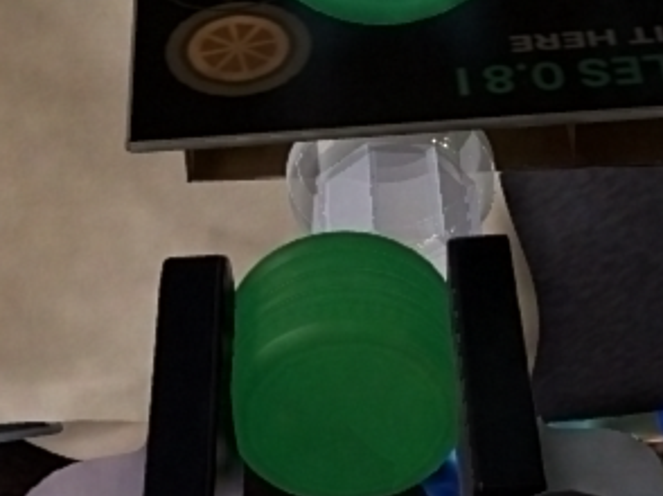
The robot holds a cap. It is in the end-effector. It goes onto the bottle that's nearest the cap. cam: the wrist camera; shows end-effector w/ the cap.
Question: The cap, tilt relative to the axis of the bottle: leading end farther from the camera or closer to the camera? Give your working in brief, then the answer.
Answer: If it were straight, the cap would be seen about 47° from end-on
It's seen about 37° from end-on
Its tail end leans 47 - 37 = 10° closer to the camera, so its leading end points farther from the camera
Answer: Farther
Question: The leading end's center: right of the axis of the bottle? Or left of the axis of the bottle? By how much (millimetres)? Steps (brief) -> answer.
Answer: Leading end at (342, 316), bottle at (400, 289)
Gap along the axis ≈ 3.6 mm
Pushed straight on, it lands at (341, 293)
Its miss has a component of 59.0 px left
Scale that way ≈ 8.85 px/mm
Offset = 59.0 / 8.85 = 6.7 mm
Answer: 6.7 mm left
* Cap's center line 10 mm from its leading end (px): (345, 373)
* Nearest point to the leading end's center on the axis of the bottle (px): (402, 312)
